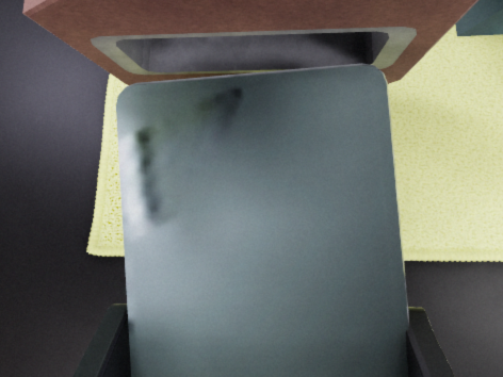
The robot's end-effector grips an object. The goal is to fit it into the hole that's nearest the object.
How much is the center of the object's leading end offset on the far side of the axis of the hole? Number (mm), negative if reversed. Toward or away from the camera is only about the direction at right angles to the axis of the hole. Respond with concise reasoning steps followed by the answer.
Leading end at (249, 78), hole at (251, 55)
Gap along the axis ≈ 8.4 mm
Pushed straight in, it lands at (249, 50)
Its miss has a component of 4.3 px toward the camera
Scale that way ≈ 1.22 px/mm
Offset = 4.3 / 1.22 = 3.5 mm
Answer: -3.5
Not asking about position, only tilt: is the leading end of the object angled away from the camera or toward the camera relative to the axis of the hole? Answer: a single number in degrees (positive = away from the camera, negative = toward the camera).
-8
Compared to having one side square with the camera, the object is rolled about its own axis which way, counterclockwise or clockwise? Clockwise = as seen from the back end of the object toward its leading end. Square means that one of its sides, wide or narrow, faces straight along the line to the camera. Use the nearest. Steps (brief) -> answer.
Across its leading end, its midline runs from (135, 88) to (368, 68)
Square to the camera, that would run from (132, 87) to (366, 69)
So it's rolled about 4° counterclockwise
Answer: Counterclockwise
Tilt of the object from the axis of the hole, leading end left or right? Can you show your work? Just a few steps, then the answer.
Leading end at (249, 78)
50 mm back along its center line: (261, 253)
If it were straight, that would be at (247, 259)
The difference has a component of 15.2 px right
At about 3.65 px/mm, that's 15.2 / 3.65 = 4.2 mm
Its back end leans asin(4.2 / 50) = 5° that way, so its leading end points left
Answer: Left
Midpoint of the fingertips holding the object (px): (268, 301)
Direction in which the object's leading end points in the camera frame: [-0.07, -1.00, 0.05]
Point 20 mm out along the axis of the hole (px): (250, 119)
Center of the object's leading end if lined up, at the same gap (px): (250, 81)
